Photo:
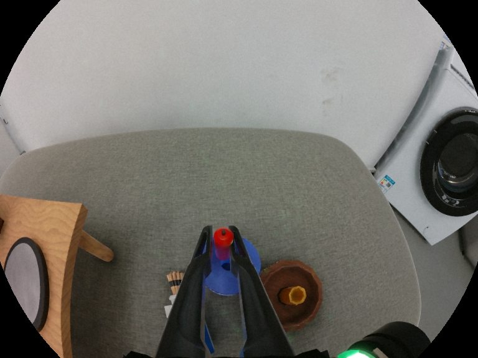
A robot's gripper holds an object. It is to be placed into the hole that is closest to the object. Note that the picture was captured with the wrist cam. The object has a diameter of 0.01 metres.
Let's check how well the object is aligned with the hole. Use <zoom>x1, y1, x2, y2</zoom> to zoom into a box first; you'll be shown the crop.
<zoom>180, 210, 280, 310</zoom>
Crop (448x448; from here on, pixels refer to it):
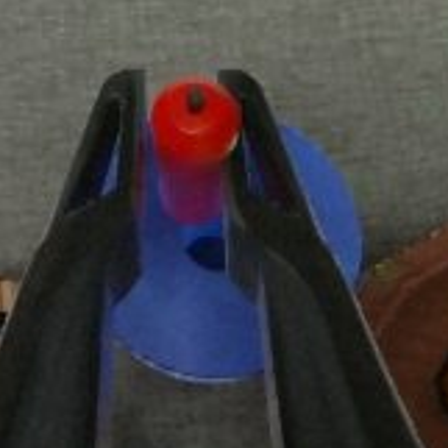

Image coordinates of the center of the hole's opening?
(218, 237)

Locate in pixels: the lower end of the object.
(193, 195)

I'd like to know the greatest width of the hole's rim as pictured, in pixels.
71

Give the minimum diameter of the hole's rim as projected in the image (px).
66

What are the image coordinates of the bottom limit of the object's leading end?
(192, 226)

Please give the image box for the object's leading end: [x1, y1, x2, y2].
[160, 164, 226, 226]

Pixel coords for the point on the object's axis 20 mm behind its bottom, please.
(194, 156)

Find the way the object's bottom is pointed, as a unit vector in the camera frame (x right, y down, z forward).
[-0.09, 0.63, 0.77]

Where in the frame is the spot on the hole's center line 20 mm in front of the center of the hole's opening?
(225, 208)

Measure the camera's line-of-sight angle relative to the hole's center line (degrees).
12

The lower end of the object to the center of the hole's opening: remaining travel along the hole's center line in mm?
Can't tell exactly from nearly end-on: about 0 to 4 mm. A side view would settle it.

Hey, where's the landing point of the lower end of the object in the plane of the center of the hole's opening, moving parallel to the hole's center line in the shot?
(193, 198)

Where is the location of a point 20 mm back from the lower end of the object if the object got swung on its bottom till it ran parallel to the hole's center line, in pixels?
(196, 157)

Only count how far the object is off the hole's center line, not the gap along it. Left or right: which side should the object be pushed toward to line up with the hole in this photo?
right

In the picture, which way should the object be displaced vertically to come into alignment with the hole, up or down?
Down

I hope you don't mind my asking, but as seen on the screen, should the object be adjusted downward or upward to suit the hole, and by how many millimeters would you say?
Downward, 6.1 mm

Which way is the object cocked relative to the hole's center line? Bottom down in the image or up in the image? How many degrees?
0°

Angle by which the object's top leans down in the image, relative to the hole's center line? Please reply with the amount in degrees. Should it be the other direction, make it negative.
0
